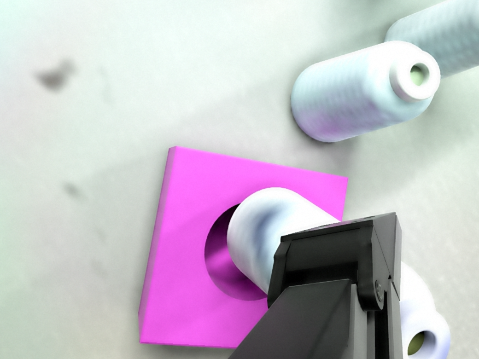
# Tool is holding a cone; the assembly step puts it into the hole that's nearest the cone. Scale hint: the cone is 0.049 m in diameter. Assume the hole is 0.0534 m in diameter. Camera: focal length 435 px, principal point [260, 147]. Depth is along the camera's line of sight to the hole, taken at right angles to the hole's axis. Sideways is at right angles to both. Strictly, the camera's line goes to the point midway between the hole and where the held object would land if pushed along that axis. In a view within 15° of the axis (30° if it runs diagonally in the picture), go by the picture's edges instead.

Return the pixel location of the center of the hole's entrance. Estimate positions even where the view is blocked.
[253, 250]

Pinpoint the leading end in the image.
[270, 232]

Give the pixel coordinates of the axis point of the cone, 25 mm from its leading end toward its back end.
[290, 247]

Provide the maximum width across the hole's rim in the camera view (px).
101

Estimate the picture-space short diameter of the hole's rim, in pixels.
94

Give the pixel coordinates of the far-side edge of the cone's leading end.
[304, 253]

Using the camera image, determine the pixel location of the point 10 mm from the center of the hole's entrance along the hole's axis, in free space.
[258, 254]

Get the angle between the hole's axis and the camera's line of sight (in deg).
20

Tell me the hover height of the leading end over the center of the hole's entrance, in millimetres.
10

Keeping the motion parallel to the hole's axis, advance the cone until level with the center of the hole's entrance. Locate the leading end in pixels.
[265, 229]

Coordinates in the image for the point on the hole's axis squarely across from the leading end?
[258, 254]

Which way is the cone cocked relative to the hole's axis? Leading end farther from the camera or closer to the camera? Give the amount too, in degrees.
7 deg closer

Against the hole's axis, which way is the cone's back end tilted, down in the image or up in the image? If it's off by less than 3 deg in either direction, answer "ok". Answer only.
Down

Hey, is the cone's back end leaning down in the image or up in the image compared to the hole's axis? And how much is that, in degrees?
4 deg down
